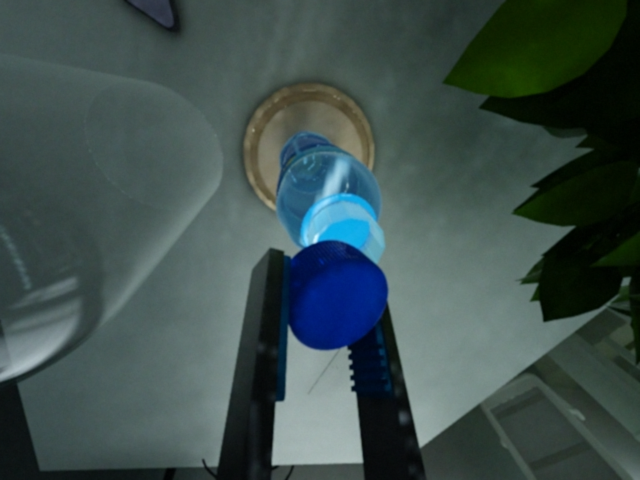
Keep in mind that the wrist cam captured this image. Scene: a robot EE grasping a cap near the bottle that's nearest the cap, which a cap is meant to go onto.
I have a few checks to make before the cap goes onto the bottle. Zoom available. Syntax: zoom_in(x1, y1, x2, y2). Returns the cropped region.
zoom_in(190, 200, 420, 430)
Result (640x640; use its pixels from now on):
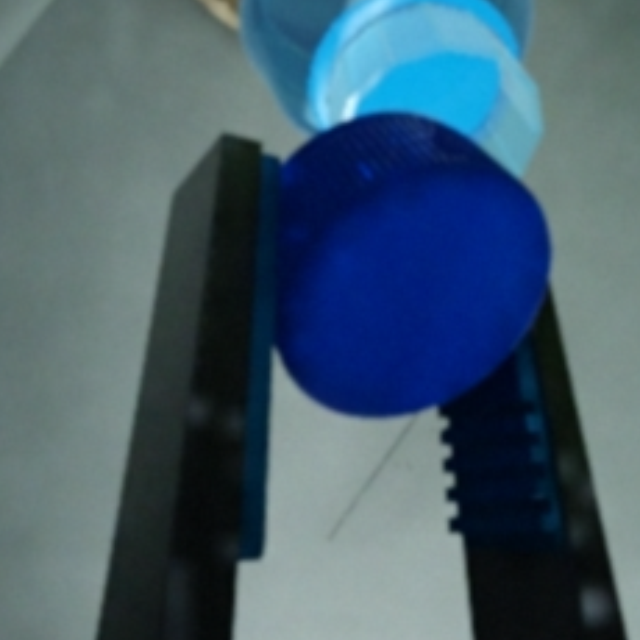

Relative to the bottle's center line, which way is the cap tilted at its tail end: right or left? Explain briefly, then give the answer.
Leading end at [371, 225]
20 mm back along its center line: [428, 304]
If it were straight, that would be at [394, 323]
The difference has a component of 38.5 px right
At about 7.49 px/mm, that's 38.5 / 7.49 = 5.1 mm
Its tail end leans asin(5.1 / 20) = 15° that way, so its leading end points left
Final answer: Right

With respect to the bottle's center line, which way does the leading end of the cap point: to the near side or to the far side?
Far side

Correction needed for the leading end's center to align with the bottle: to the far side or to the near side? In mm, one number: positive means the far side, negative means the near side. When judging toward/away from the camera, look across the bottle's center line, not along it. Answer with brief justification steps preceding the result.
Leading end at [371, 225], bottle at [440, 139]
Gap along the axis ≈ 9.8 mm
Pushed straight on, it lands at [362, 188]
Its miss has a component of 21.8 px to the far side
Scale that way ≈ 4.69 px/mm
Offset = 21.8 / 4.69 = 4.6 mm
Final answer: -4.6

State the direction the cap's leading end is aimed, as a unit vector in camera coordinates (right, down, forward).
[-0.37, -0.37, 0.85]

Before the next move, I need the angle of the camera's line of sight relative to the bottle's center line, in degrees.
36°
